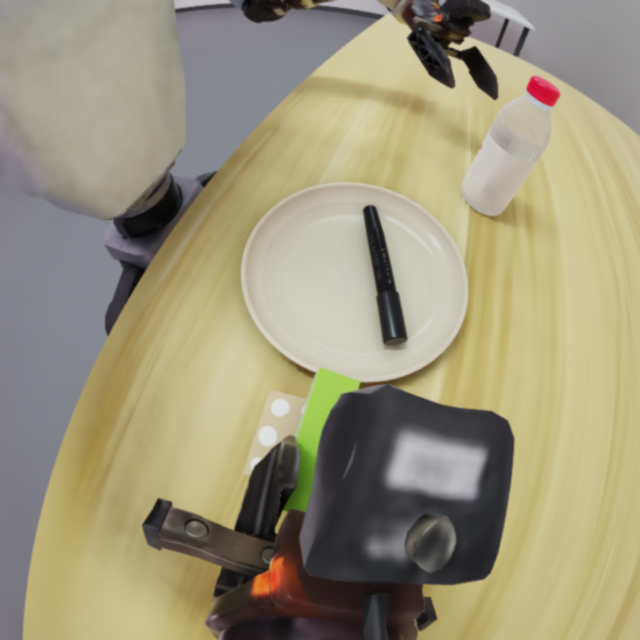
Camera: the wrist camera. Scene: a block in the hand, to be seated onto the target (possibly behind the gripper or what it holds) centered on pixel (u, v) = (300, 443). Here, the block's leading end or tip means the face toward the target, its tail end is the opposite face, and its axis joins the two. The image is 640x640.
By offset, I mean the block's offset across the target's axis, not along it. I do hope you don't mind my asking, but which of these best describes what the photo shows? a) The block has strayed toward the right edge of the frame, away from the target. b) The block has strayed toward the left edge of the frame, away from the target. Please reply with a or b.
a
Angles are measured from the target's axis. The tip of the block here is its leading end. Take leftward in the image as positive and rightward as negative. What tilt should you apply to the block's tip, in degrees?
-9°
